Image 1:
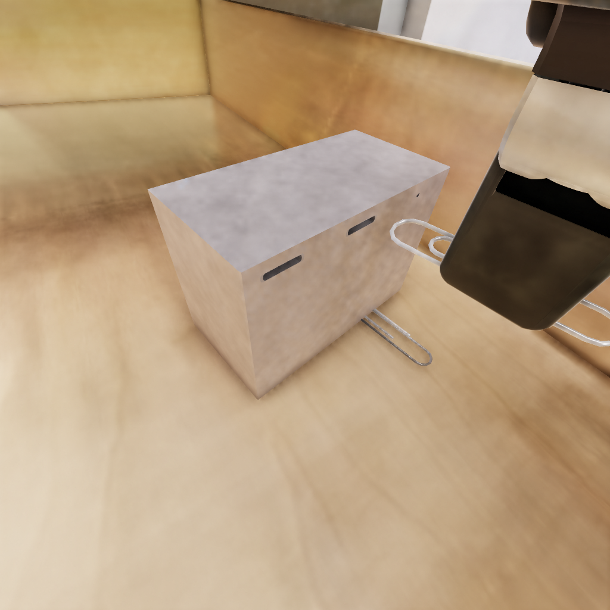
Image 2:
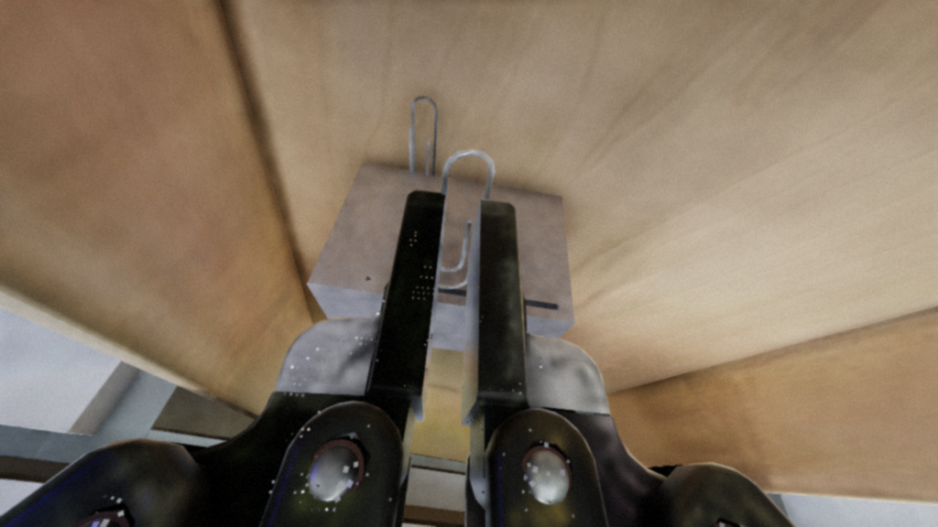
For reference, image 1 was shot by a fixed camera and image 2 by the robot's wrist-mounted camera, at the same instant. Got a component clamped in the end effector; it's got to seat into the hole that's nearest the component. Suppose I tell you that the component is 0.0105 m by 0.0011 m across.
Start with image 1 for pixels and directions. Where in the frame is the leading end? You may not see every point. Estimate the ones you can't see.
(393, 224)

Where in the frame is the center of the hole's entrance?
(361, 225)

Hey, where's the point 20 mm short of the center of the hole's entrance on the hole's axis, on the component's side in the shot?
(424, 261)

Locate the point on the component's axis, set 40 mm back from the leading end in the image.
(567, 308)

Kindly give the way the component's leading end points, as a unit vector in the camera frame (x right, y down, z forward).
[-0.69, -0.54, 0.49]

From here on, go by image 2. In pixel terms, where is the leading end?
(449, 288)

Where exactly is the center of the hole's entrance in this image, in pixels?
(455, 291)

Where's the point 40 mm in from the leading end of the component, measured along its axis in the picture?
(463, 190)

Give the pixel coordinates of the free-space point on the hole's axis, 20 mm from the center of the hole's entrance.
(462, 256)

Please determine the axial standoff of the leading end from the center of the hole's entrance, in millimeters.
8.1 mm

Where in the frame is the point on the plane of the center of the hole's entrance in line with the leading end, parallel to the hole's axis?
(447, 300)

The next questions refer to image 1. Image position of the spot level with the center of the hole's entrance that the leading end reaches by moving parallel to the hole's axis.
(369, 211)

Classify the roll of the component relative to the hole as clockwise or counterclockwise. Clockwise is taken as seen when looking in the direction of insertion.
counterclockwise

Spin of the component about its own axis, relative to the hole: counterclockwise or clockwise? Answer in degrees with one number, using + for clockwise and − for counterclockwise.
-12

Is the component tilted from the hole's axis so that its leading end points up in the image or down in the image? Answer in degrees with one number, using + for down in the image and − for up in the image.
2

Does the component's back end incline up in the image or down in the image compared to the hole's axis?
up

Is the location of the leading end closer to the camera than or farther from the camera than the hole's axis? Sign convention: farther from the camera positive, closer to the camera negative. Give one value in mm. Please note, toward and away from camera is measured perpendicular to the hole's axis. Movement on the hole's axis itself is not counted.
-0.3

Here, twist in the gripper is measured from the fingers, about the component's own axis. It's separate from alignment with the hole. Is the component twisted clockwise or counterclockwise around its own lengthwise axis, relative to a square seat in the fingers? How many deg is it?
counterclockwise, 8 degrees

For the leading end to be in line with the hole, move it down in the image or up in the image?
down

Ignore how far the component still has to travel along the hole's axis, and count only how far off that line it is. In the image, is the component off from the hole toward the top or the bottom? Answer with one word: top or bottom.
top

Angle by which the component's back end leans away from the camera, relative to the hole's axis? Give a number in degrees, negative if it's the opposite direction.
-1

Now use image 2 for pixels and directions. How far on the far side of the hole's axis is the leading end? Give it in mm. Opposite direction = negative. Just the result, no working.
-3.6
